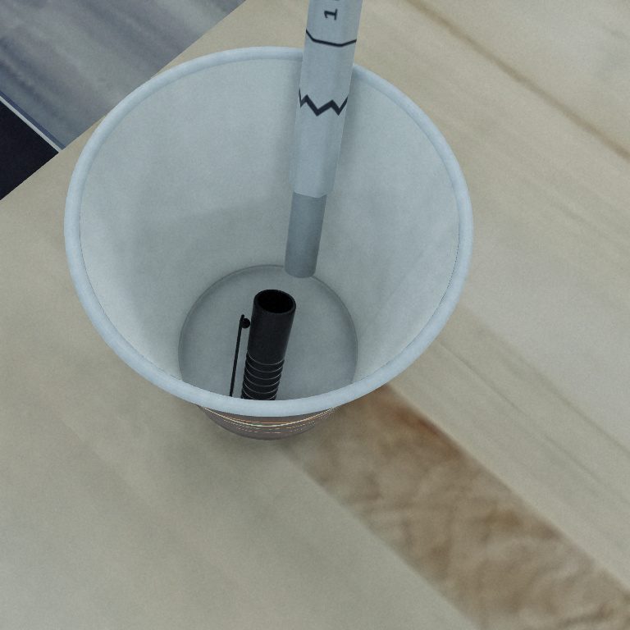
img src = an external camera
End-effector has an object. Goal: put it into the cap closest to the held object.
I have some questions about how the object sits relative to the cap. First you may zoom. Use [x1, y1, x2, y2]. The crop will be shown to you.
[180, 180, 370, 370]
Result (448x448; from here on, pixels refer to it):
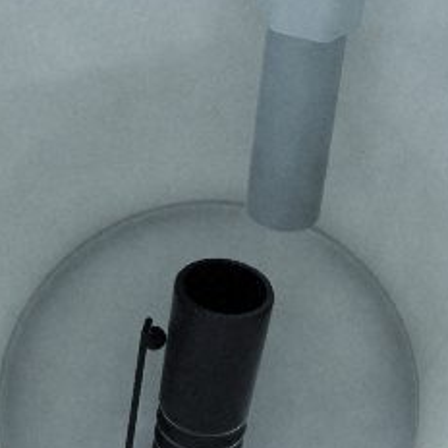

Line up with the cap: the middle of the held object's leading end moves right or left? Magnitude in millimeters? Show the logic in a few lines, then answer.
Leading end at (283, 208), cap at (225, 287)
Gap along the axis ≈ 11.4 mm
Pushed straight in, it lands at (268, 284)
Its miss has a component of 41.7 px right
Scale that way ≈ 8.22 px/mm
Offset = 41.7 / 8.22 = 5.1 mm
=> 5.1 mm left

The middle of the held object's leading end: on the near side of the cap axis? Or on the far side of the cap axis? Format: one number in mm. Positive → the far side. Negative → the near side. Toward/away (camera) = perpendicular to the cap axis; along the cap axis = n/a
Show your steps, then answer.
Leading end at (283, 208), cap at (225, 287)
Gap along the axis ≈ 11.4 mm
Pushed straight in, it lands at (268, 284)
Its miss has a component of 11.3 px to the far side
Scale that way ≈ 4.91 px/mm
Offset = 11.3 / 4.91 = 2.3 mm
=> 2.3

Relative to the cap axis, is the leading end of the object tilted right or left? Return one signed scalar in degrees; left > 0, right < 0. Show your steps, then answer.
Leading end at (283, 208)
20 mm back along its center line: (302, 66)
If it were straight, that would be at (311, 60)
The difference has a component of 8.6 px left
At about 9.05 px/mm, that's 8.6 / 9.05 = 1.0 mm
Its tail end leans asin(1.0 / 20) = 3° that way, so its leading end points right
=> -3

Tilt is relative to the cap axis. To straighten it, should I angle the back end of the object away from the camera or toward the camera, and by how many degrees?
Away from the camera, 4 degrees

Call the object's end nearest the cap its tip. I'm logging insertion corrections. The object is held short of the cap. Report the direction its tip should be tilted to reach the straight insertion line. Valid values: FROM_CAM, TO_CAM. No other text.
TO_CAM

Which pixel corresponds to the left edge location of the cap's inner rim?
(182, 279)

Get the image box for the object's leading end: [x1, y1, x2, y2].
[245, 184, 320, 232]

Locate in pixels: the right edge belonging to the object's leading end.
(320, 213)

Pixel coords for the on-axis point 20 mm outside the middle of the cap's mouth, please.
(249, 149)

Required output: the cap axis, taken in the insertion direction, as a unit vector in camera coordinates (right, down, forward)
[-0.17, 0.78, 0.61]

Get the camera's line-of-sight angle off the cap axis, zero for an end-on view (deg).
53

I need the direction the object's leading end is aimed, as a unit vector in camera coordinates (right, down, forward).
[-0.12, 0.74, 0.66]

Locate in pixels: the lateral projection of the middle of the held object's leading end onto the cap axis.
(238, 210)
